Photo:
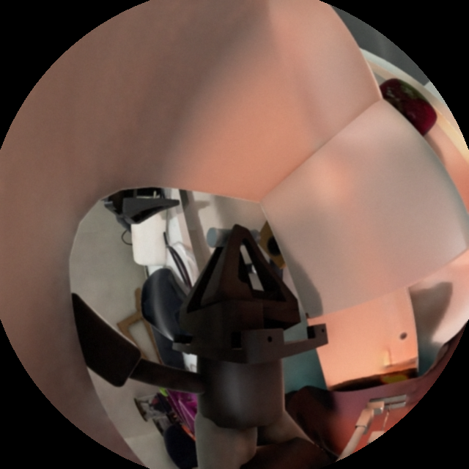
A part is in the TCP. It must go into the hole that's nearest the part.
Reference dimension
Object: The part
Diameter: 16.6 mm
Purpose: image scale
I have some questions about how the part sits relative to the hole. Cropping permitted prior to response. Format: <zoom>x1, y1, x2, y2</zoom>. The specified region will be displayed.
<zoom>190, 180, 290, 280</zoom>
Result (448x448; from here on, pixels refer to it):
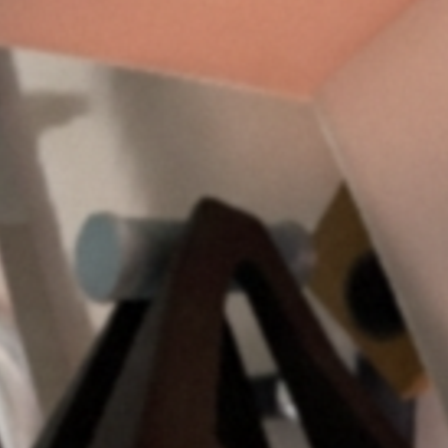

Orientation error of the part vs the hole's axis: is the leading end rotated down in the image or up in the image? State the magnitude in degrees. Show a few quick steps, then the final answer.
Leading end at [289, 257]
50 mm back along its center line: [97, 257]
If it were straight, that would be at [96, 269]
The difference has a component of 11.1 px up in the image
At about 5.64 px/mm, that's 11.1 / 5.64 = 2.0 mm
Its rear end leans asin(2.0 / 50) = 2° that way, so its leading end points down in the image
=> 2° down

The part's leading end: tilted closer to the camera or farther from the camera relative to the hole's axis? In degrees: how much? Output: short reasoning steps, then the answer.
Leading end at [289, 257]
50 mm back along its center line: [97, 257]
If it were straight, that would be at [96, 269]
The difference has a component of 1.9 px closer to the camera
At about 3.0 px/mm, that's 1.9 / 3.0 = 0.6 mm
Its rear end leans asin(0.6 / 50) = 1° that way, so its leading end points farther from the camera
=> 1° farther

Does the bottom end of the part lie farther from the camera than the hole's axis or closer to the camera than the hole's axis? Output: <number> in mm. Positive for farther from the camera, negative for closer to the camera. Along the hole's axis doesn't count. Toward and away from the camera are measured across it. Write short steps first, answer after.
Leading end at [289, 257], hole at [379, 295]
Gap along the axis ≈ 31.0 mm
Pushed straight in, it lands at [373, 252]
Its miss has a component of 1.8 px farther from the camera
Scale that way ≈ 3.18 px/mm
Offset = 1.8 / 3.18 = 0.6 mm
=> 0.6
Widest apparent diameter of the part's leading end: 76 px
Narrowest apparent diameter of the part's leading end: 55 px
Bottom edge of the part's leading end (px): [291, 295]
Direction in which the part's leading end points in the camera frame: [0.76, 0.01, 0.65]
